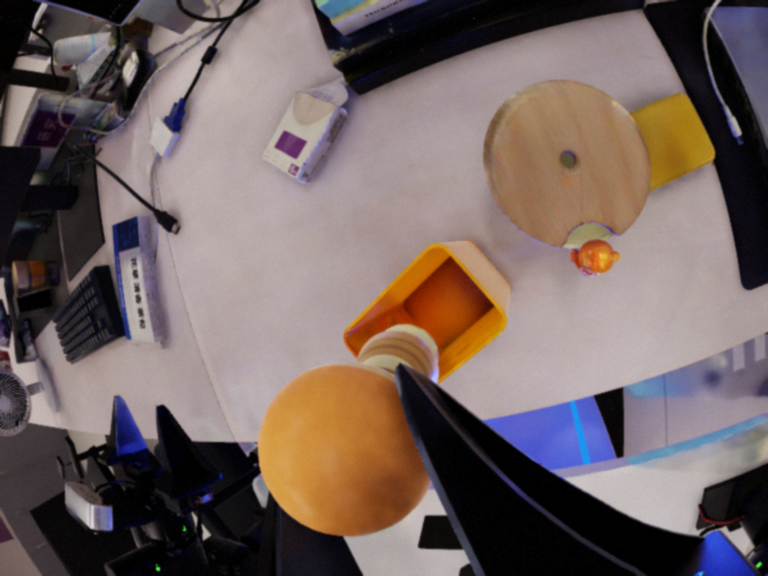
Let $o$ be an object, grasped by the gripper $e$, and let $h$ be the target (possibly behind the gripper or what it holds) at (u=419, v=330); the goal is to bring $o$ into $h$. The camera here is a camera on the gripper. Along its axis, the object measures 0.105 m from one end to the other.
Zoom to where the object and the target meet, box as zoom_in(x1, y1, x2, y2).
zoom_in(180, 146, 610, 576)
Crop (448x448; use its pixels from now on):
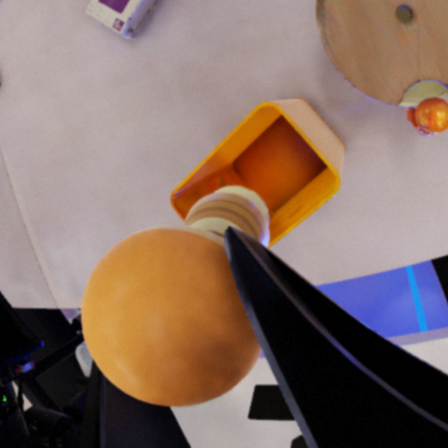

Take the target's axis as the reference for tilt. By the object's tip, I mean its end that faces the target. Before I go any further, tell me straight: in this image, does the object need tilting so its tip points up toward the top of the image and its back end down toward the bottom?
Yes

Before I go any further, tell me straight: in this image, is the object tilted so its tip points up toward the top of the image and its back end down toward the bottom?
No

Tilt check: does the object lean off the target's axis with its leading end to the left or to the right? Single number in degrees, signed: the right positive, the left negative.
-7

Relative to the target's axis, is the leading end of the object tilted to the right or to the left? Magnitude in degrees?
Left, 7 degrees

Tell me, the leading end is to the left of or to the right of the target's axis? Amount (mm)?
Right, 3 mm

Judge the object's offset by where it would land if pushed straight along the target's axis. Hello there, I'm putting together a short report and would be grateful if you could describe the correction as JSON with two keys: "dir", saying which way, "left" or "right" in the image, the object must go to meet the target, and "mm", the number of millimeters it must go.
{"dir": "left", "mm": 3}

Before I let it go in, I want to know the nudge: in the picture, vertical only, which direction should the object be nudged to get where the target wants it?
Up

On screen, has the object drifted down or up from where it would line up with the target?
Down
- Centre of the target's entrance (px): (249, 192)
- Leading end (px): (235, 218)
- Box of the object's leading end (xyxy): [202, 185, 269, 249]
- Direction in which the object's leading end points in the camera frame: [0.24, -0.11, 0.97]
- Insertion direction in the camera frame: [0.36, -0.14, 0.92]
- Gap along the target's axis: 35 mm
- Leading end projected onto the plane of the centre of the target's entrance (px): (255, 197)
